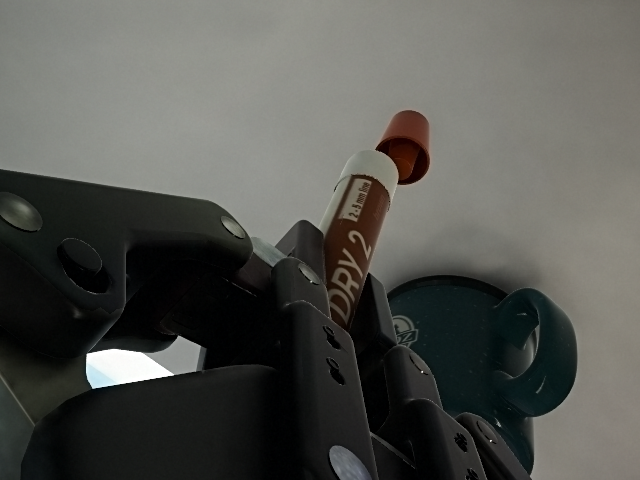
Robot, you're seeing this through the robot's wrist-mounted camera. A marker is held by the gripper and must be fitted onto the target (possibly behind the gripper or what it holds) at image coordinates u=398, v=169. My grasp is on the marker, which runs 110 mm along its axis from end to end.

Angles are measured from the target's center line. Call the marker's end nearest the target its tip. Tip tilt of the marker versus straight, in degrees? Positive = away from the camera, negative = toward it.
+2.4°

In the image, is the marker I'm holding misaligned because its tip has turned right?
Yes

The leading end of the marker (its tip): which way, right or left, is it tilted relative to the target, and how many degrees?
Right, 1.8°

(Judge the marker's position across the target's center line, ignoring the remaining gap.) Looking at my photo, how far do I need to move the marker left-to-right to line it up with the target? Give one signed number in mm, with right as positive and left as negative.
+8.2 mm

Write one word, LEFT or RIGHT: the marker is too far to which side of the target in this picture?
LEFT
